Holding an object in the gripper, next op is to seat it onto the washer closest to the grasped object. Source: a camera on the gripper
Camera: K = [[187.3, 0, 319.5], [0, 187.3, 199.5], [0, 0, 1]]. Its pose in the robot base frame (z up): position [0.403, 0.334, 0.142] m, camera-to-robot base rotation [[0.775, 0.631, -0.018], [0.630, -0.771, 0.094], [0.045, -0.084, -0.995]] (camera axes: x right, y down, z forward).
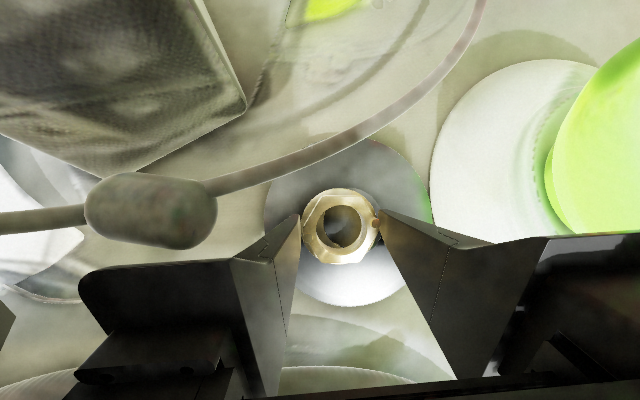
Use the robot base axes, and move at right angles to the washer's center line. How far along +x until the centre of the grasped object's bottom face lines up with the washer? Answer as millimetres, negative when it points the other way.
+4.6

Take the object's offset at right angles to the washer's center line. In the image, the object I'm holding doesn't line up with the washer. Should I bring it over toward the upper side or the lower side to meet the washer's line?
upper

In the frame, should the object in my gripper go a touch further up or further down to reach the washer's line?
up

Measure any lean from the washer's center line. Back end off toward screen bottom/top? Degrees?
Toward screen bottom, 10°

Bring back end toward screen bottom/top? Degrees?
Toward screen top, 10°

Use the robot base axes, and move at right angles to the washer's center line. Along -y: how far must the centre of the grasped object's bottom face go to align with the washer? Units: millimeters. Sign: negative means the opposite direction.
-6.3

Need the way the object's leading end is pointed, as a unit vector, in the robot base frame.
[-0.11, 0.14, -0.98]

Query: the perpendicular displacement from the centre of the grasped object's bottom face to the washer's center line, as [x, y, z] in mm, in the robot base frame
[4.6, 6.3, 0.0]

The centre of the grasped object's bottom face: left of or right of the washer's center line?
Left
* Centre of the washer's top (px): (349, 222)
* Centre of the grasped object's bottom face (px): (338, 225)
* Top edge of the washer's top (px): (348, 187)
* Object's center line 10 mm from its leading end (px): (341, 229)
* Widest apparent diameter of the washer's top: 71 px
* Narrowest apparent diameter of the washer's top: 69 px
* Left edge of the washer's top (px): (313, 222)

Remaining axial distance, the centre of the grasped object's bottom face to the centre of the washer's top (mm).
Can't tell exactly from nearly end-on: about 2 to 15 mm. A side view would settle it.
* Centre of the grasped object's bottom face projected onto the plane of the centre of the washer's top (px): (337, 225)
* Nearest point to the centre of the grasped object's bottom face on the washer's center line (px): (350, 222)
